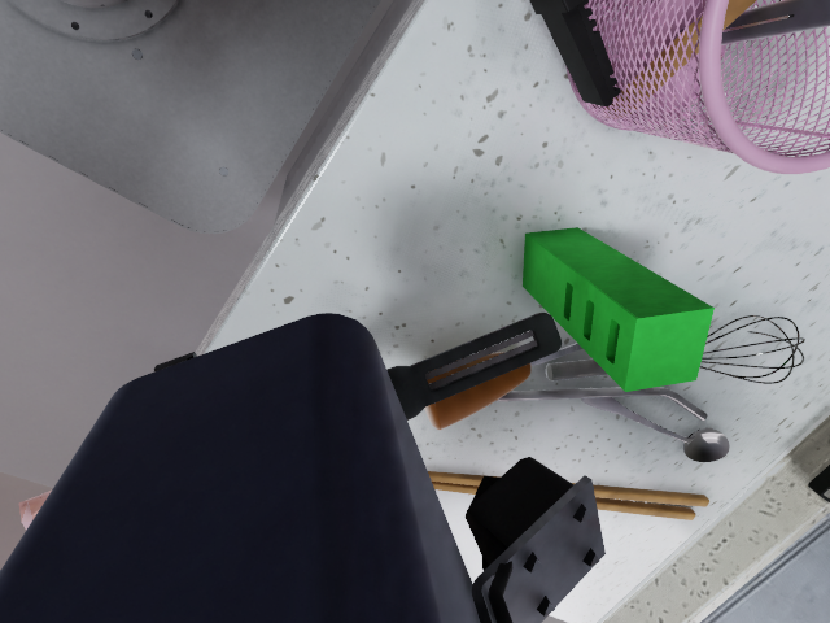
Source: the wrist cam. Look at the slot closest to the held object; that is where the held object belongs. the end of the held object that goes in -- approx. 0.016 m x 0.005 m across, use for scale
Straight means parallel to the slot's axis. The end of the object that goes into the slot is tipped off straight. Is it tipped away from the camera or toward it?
toward
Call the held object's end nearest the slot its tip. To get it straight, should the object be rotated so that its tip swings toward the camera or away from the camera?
Away from the camera
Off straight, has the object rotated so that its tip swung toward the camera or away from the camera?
Toward the camera
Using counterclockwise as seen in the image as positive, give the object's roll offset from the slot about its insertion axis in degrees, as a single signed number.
26
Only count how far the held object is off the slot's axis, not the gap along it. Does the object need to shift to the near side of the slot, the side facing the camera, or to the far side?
far
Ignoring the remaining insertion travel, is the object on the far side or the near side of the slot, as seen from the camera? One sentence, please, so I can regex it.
It is on the near side.
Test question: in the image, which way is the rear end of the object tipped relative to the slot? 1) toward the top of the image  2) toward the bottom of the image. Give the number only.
2
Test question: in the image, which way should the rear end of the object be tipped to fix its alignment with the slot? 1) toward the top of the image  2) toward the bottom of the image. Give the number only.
1
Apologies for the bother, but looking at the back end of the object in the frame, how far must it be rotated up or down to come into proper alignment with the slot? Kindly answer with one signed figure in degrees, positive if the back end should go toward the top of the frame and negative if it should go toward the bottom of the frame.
+14°
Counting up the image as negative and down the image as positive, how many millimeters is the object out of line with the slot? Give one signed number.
+2 mm
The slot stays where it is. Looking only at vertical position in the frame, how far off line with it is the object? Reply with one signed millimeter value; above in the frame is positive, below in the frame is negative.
-2 mm
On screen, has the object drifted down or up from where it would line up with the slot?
Down
